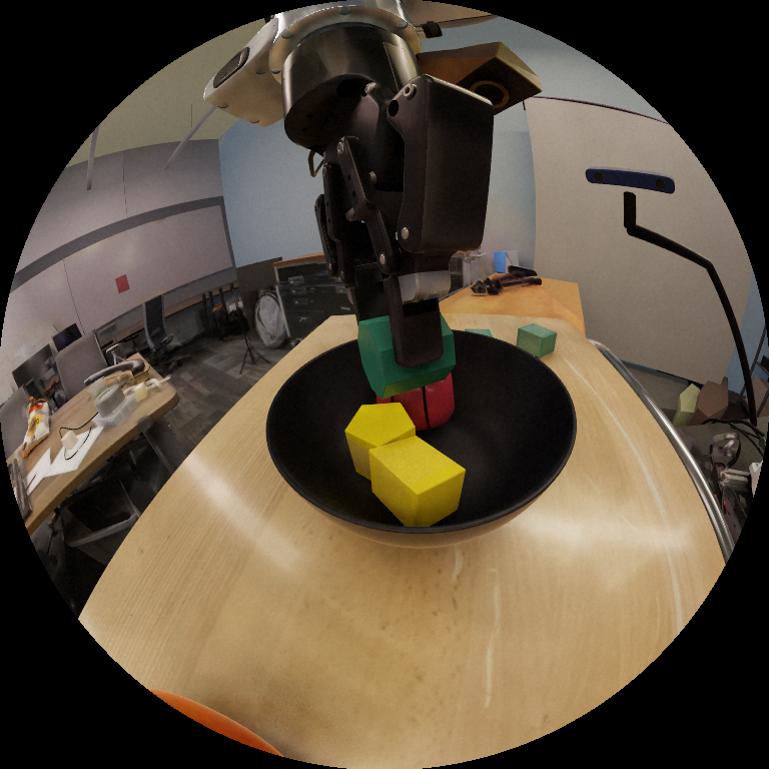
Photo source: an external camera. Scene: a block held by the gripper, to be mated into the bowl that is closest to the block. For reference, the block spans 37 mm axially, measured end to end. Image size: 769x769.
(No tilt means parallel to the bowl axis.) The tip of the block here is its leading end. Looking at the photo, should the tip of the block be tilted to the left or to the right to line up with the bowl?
To the left.

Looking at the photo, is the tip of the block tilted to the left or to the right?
To the right.

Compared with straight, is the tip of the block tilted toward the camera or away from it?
The tip is tilted 9.9° toward the camera.

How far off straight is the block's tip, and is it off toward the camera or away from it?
9.9°, toward the camera

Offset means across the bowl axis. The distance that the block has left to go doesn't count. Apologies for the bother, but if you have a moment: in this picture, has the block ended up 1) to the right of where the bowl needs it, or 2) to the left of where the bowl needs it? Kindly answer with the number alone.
2

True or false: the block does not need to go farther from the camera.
False
